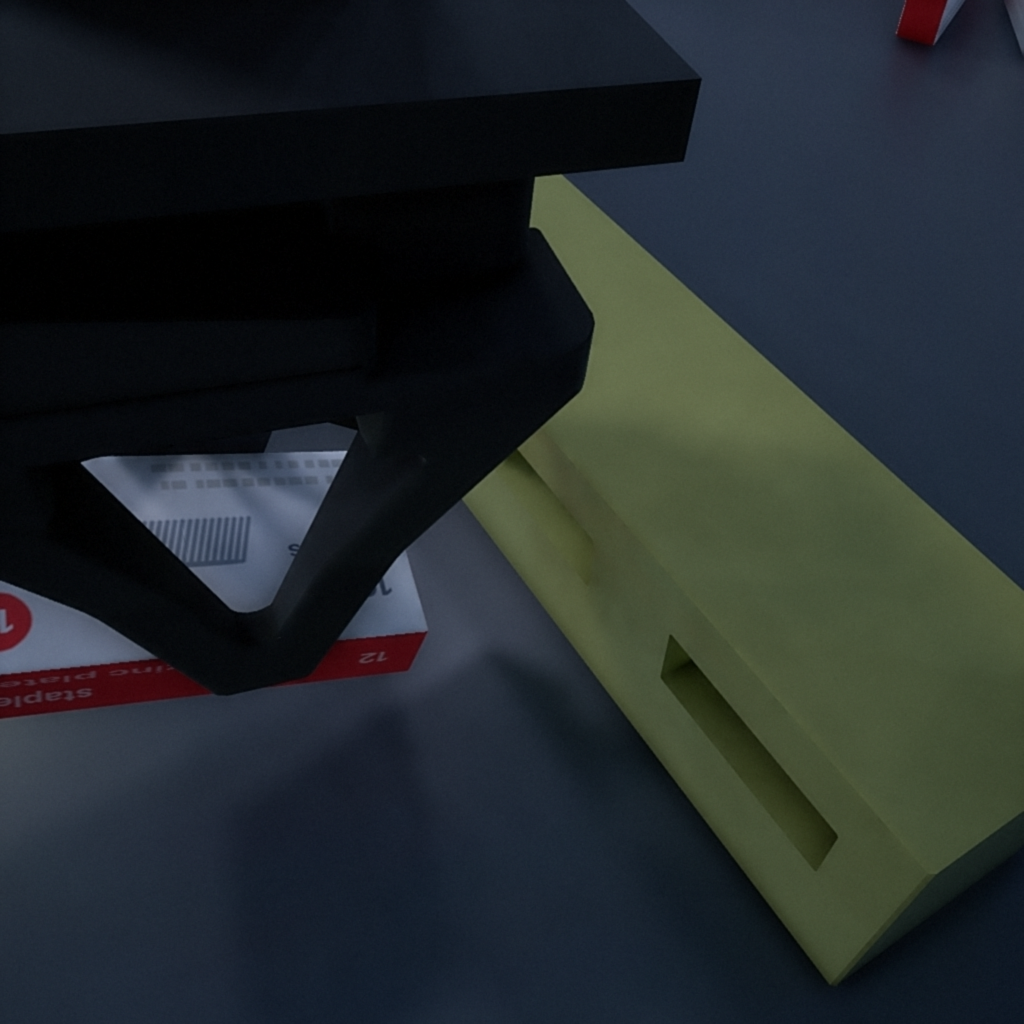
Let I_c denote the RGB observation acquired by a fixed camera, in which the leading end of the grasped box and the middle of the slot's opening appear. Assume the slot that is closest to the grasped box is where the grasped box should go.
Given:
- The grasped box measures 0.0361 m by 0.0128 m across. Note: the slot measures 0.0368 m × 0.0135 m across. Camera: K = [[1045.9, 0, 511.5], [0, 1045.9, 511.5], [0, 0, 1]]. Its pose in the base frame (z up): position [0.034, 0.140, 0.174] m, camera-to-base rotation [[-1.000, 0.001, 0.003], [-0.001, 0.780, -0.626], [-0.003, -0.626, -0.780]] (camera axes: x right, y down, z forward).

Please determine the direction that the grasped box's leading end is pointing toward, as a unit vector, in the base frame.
[-0.90, -0.30, -0.30]
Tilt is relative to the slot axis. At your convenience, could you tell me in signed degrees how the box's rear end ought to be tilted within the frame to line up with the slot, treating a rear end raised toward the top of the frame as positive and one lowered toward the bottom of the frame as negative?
-21°
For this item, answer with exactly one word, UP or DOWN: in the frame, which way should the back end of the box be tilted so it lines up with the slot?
DOWN
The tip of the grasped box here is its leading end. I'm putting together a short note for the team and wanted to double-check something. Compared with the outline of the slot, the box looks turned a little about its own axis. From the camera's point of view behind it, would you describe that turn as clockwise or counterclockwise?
Clockwise
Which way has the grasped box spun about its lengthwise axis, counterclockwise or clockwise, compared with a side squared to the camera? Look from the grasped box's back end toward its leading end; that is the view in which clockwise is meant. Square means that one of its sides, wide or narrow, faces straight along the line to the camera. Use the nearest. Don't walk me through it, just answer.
counterclockwise
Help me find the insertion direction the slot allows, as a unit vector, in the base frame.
[-0.85, -0.52, 0.00]
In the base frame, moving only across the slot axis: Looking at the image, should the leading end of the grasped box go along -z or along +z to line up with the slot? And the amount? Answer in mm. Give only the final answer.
0.3 mm -z
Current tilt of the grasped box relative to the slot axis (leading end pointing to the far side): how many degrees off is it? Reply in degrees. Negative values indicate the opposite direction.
8
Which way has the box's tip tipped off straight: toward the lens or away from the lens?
Away from the lens, by 8°.
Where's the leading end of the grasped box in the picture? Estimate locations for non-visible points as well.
(393, 557)
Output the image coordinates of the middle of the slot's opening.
(531, 492)
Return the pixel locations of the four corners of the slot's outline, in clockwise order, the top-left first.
(477, 400), (593, 540), (588, 588), (479, 451)
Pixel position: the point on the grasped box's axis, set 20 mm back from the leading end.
(272, 565)
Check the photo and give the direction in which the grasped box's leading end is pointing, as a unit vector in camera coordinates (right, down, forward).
[0.91, -0.05, 0.42]
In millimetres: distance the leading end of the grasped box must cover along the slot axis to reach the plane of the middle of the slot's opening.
27.2 mm
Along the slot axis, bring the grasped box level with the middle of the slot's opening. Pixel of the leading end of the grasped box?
(531, 491)
